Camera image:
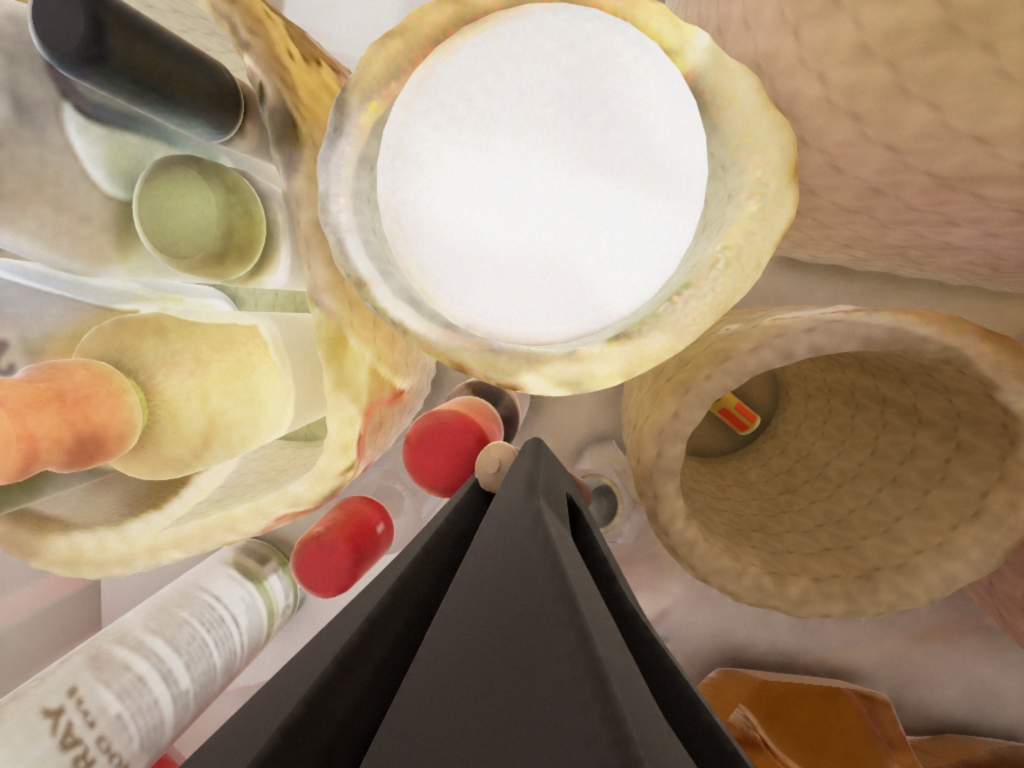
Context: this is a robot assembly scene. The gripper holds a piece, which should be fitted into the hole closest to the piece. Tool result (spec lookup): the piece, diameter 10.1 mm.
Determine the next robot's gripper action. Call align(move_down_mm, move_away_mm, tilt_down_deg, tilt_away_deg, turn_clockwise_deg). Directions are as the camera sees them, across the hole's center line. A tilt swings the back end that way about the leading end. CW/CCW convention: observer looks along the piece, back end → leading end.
align(0.9, -1.6, 2, -1, 0)
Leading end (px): (575, 495)
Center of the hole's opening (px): (594, 503)
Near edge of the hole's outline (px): (617, 509)
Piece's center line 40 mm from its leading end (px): (503, 469)
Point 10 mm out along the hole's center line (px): (582, 500)
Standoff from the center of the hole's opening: 11.7 mm
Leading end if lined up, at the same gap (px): (580, 500)
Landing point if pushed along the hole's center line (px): (589, 499)
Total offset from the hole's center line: 1.9 mm
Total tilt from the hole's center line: 2.0°
